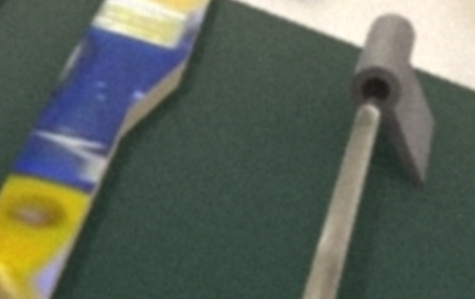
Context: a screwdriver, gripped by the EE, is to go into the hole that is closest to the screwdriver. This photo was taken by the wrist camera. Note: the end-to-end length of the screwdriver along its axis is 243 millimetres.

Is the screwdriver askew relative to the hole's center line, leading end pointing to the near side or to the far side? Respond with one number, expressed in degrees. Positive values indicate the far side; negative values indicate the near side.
-1.0
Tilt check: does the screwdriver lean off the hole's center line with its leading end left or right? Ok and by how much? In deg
Left, 1.3 degrees
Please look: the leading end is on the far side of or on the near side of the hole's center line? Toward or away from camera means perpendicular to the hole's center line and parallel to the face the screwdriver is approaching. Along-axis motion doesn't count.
Far side
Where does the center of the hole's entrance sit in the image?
(375, 90)
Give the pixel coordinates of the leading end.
(372, 100)
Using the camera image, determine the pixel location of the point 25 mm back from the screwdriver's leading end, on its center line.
(362, 140)
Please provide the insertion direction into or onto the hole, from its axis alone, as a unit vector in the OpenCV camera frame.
[0.20, -0.48, 0.86]
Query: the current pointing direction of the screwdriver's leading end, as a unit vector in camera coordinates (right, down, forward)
[0.19, -0.50, 0.85]
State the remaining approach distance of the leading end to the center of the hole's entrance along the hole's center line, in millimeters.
3 mm
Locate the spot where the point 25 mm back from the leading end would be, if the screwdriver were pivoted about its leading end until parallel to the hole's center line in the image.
(361, 138)
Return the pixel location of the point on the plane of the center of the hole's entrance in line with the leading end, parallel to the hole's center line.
(373, 95)
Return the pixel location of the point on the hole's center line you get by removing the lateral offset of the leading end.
(374, 94)
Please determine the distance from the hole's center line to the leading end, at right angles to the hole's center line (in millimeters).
2 mm
